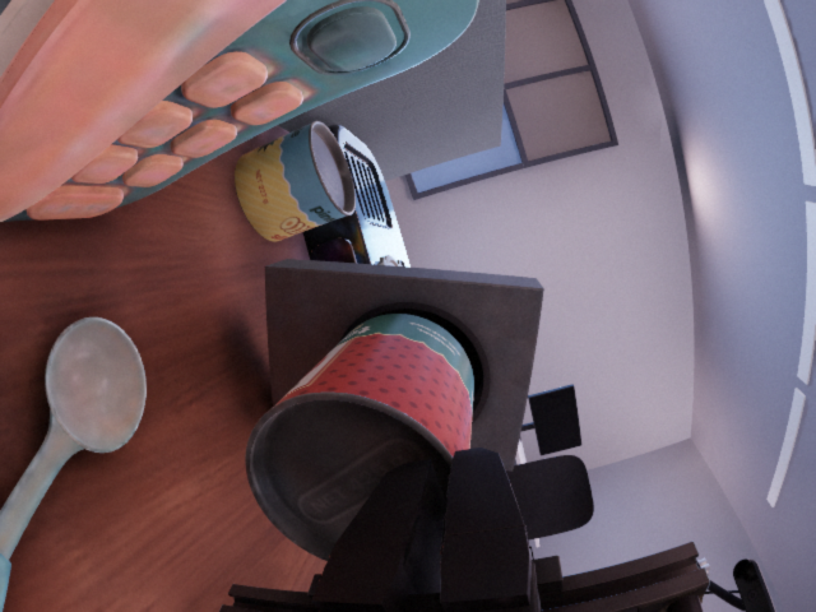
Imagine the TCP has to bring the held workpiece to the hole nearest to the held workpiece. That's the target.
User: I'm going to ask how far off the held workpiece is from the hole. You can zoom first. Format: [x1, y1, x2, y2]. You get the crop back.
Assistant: [200, 300, 510, 610]
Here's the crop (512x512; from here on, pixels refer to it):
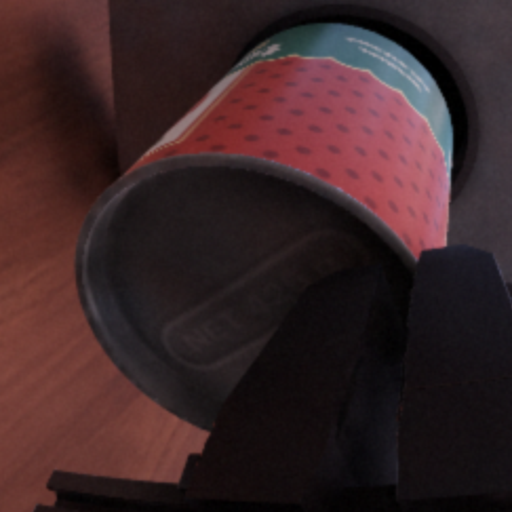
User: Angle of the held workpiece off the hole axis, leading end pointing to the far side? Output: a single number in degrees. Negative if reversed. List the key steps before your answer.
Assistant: If it were straight, the held workpiece would be seen about 27° from end-on
It's seen about 27° from end-on
Its back end leans 27 - 27 = 0°
Answer: 0
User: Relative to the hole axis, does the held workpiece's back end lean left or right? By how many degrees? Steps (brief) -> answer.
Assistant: Leading end at (333, 137)
50 mm back along its center line: (288, 233)
If it were straight, that would be at (290, 237)
The difference has a component of 3.6 px left
At about 4.81 px/mm, that's 3.6 / 4.81 = 0.7 mm
Its back end leans asin(0.7 / 50) = 1° that way, so its leading end points right
Answer: left, 1°
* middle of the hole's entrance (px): (346, 132)
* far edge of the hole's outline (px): (308, 225)
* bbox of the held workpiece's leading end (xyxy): [221, 22, 452, 237]
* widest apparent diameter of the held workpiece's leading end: 236 px
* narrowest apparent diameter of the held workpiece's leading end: 210 px
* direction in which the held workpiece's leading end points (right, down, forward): [0.17, -0.23, 0.96]
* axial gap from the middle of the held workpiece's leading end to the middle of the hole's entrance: 5.1 mm
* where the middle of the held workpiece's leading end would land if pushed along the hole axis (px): (336, 129)
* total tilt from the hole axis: 1°
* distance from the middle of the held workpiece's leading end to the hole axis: 2.9 mm
